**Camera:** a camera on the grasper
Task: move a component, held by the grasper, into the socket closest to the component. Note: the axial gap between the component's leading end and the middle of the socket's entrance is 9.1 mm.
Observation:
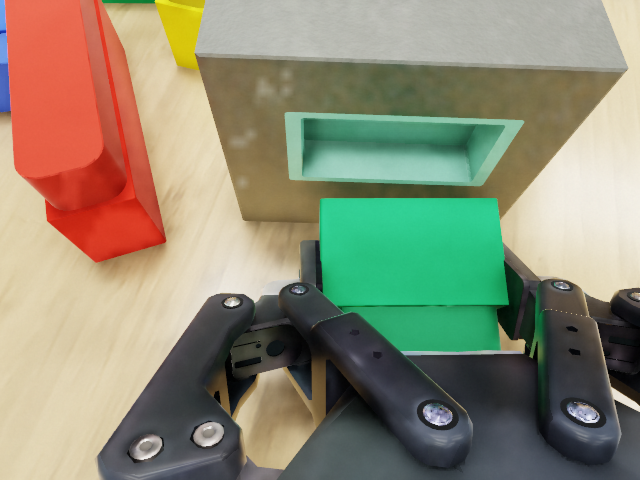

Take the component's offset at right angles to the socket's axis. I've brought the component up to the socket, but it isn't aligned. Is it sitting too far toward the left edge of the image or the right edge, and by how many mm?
The right edge, 0.8 mm
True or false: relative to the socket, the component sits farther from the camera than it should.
True
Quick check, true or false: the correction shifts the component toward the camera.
True
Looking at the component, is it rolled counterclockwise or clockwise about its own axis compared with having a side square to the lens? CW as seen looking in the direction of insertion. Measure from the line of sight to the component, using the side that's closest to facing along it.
clockwise
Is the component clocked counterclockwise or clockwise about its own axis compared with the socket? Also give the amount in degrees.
counterclockwise, 1 deg
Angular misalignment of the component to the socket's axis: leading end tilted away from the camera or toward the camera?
toward
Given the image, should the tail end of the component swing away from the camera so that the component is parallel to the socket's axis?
no
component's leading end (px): [400, 212]
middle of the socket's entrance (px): [394, 153]
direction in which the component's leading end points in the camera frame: [-0.01, -0.96, 0.28]
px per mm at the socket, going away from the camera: 1.8
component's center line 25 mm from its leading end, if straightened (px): [404, 273]
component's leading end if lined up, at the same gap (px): [395, 175]
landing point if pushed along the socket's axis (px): [399, 192]
